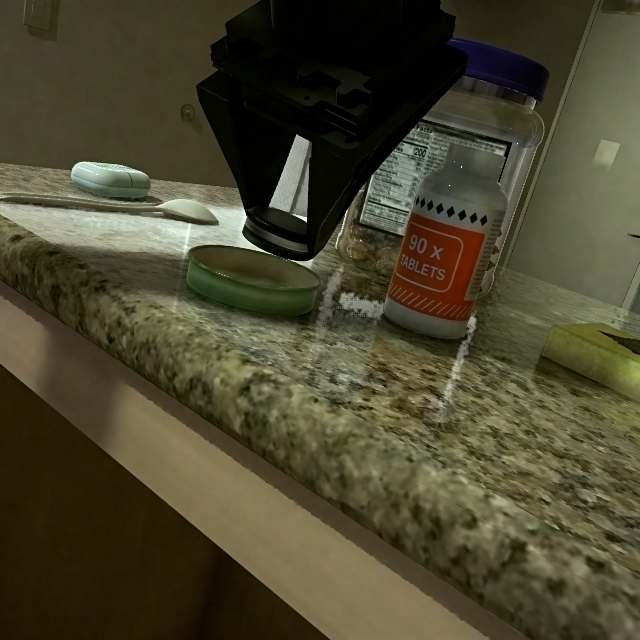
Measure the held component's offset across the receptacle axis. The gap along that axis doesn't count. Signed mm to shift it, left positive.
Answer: 8 mm

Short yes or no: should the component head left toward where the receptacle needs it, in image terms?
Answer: Yes

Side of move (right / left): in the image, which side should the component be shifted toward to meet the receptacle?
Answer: Left

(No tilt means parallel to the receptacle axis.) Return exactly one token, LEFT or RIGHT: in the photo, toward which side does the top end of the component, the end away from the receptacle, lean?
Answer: RIGHT

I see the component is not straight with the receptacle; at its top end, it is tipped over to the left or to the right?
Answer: It is tipped to the right.

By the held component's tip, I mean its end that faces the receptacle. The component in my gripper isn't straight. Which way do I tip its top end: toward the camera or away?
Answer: Away from the camera.

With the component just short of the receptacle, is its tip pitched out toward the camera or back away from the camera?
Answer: Back away from the camera
